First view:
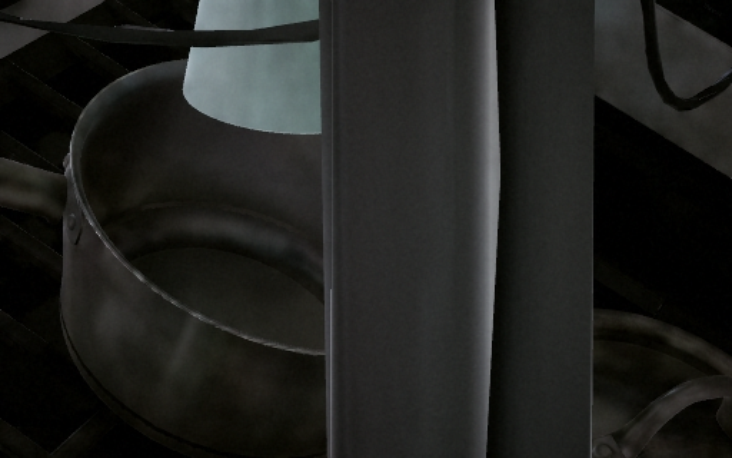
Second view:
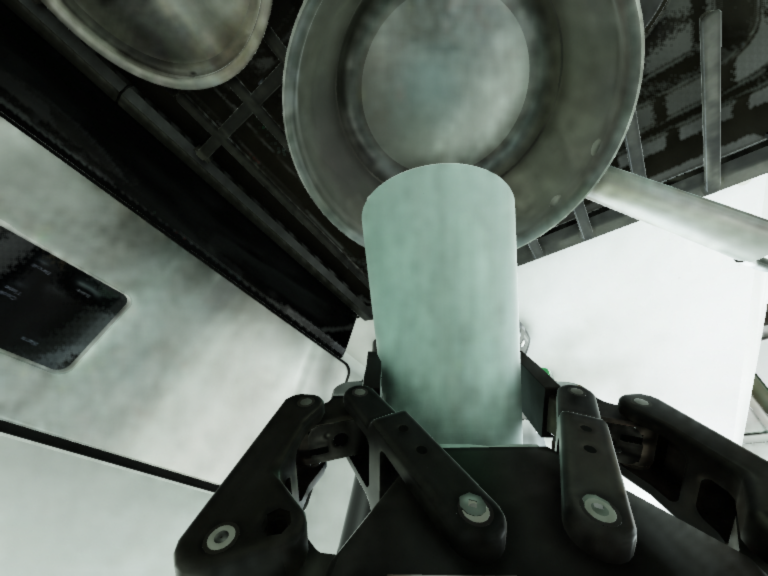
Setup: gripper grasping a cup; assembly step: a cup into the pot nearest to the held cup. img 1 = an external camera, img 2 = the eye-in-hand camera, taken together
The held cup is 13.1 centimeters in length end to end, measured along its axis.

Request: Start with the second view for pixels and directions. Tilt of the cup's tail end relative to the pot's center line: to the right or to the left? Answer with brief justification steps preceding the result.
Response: Leading end at (435, 219)
50 mm back along its center line: (441, 295)
If it were straight, that would be at (436, 276)
The difference has a component of 3.1 px to the right
At about 1.97 px/mm, that's 3.1 / 1.97 = 1.6 mm
Its tail end leans asin(1.6 / 50) = 2° that way, so its leading end points to the left
=> Right

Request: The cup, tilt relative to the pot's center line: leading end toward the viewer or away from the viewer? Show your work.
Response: If it were straight, the cup would be seen about 34° from end-on
It's seen about 54° from end-on
Its tail end leans 54 - 34 = 20° away from the viewer, so its leading end points toward the viewer
=> Toward

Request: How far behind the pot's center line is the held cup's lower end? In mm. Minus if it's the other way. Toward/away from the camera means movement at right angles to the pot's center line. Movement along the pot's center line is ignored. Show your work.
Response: The second view: leading end at (435, 219), pot at (444, 146)
The first view: leading end at (283, 97), pot at (286, 193)
Let g be the gap along the axis, d the offset away from the second view's camera, and s the offset to the right in the second view
s ≈ -7.8 mm
In the second view it looks 39.2 mm out along the axis: 0.37 g + 0.93 d + 0.05 s = 39.2
In the first view it looks 39.3 mm out along the axis: 0.79 g + 0.42 d - 0.44 s = 39.3
Solving: g = 28.9 mm, d = 31.1 mm
=> 31.1

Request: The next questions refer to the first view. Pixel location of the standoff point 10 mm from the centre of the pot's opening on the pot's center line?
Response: (293, 177)

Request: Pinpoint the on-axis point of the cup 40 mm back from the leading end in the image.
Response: (290, 11)

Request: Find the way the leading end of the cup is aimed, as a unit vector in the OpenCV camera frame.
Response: [-0.10, 0.90, 0.42]

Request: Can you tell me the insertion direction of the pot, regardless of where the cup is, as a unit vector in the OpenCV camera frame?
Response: [-0.33, 0.72, 0.61]

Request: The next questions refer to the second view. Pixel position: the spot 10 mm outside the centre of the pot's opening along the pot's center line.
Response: (445, 153)

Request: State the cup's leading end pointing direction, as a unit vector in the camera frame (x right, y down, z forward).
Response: [0.00, -0.91, 0.41]

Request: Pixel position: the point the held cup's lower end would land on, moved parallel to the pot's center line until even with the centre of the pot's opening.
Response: (434, 195)

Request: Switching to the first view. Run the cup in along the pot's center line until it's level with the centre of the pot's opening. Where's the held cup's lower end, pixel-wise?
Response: (265, 146)
